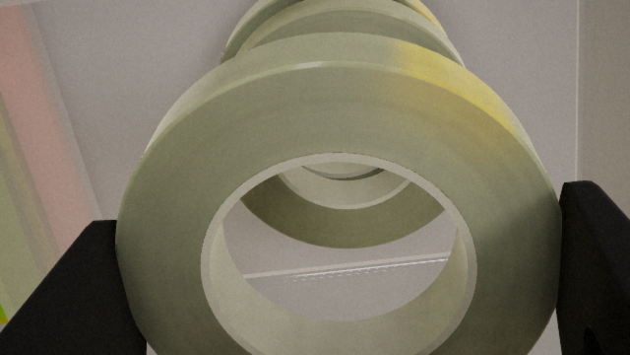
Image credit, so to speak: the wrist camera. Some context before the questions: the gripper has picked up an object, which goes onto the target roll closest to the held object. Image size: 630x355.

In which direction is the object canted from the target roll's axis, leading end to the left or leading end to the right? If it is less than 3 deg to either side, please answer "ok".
ok

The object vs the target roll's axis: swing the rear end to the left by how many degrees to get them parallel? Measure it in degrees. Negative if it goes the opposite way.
-1

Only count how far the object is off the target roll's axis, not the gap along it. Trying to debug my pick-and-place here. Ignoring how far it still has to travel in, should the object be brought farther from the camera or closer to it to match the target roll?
Farther

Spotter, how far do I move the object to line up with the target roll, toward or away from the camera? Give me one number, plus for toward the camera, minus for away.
-11.9 mm

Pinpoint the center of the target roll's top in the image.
(347, 139)

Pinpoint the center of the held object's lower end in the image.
(338, 228)

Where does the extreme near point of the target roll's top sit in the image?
(345, 6)

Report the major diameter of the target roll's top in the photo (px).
268 px

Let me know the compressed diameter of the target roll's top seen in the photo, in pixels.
239 px

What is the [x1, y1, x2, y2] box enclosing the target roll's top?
[214, 10, 482, 250]

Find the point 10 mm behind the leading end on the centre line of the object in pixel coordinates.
(337, 275)

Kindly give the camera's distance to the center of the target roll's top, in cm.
14.7 cm

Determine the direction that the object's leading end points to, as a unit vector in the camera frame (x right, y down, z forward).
[0.04, -0.47, 0.88]

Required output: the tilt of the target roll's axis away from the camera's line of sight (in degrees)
25 deg

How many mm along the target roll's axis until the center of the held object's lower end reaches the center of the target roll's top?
51.4 mm

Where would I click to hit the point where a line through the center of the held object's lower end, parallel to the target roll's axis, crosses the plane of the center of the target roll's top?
(338, 81)

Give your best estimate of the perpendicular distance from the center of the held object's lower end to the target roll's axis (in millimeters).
12.0 mm
